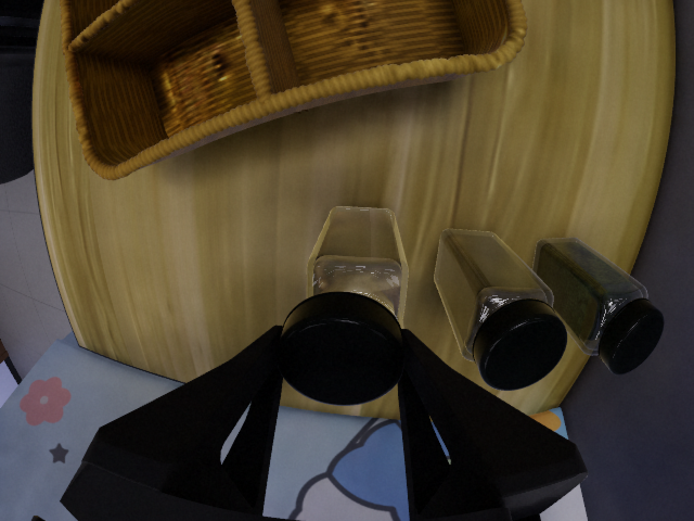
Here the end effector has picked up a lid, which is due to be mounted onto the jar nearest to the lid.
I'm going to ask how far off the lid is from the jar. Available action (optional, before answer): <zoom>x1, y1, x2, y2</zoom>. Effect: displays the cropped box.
<zoom>250, 190, 490, 430</zoom>
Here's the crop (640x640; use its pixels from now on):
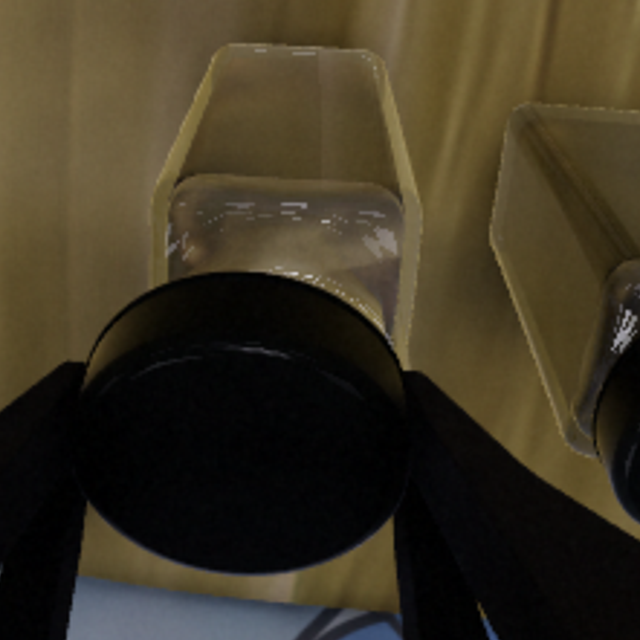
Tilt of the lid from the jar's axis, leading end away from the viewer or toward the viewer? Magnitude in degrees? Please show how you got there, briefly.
If it were straight, the lid would be seen about 39° from end-on
It's seen about 41° from end-on
Its rear end leans 41 - 39 = 2° away from the viewer, so its leading end points toward the viewer
Final answer: 2° toward
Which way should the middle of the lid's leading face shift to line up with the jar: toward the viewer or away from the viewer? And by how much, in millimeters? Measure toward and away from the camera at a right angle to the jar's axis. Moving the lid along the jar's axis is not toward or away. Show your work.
Leading end at (244,406), jar at (275,383)
Gap along the axis ≈ 4.4 mm
Pushed straight on, it lands at (247,386)
Its miss has a component of 5.4 px away from the viewer
Scale that way ≈ 5.67 px/mm
Offset = 5.4 / 5.67 = 1.0 mm
Final answer: 1.0 mm toward
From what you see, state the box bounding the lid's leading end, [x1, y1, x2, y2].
[85, 268, 407, 513]
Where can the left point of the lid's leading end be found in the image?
(85,388)
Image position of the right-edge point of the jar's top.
(410,394)
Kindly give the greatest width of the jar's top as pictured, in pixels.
271
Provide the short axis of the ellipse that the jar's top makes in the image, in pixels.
214
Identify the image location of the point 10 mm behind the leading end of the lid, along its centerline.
(238,458)
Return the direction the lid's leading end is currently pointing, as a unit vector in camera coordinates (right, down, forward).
[0.06, -0.44, 0.90]
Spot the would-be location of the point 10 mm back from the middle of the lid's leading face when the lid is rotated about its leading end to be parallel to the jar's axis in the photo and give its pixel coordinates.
(238,456)
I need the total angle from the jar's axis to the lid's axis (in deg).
2
